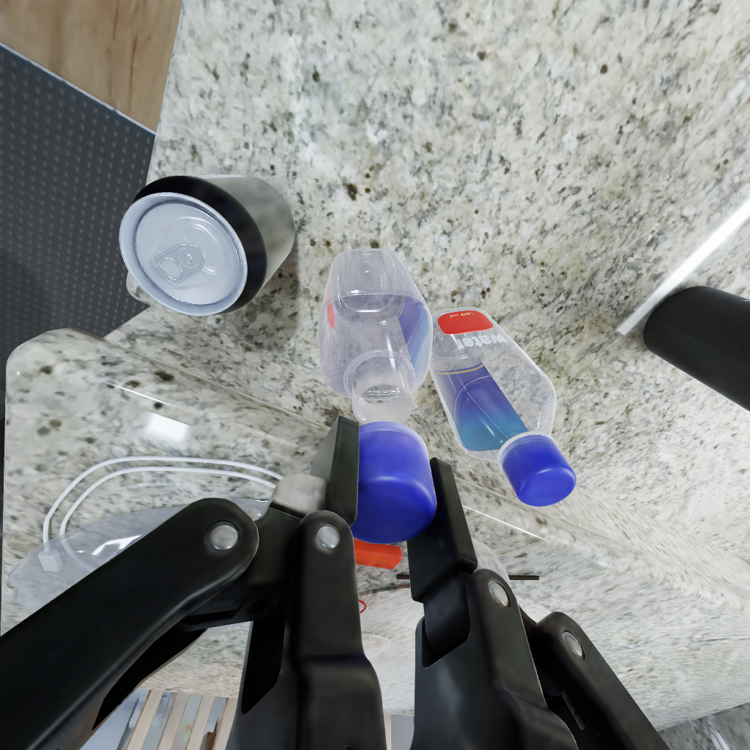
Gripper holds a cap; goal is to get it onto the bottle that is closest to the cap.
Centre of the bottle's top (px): [382, 406]
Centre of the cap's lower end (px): [382, 456]
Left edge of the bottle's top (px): [352, 410]
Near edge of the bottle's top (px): [380, 380]
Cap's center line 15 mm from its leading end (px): [383, 491]
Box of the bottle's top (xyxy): [352, 380, 413, 429]
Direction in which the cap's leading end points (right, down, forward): [-0.01, -0.48, 0.88]
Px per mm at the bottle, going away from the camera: 1.9
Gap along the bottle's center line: 27 mm
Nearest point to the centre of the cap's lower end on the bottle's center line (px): [389, 455]
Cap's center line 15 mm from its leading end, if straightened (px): [386, 493]
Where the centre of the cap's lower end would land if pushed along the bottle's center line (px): [377, 407]
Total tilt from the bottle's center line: 4°
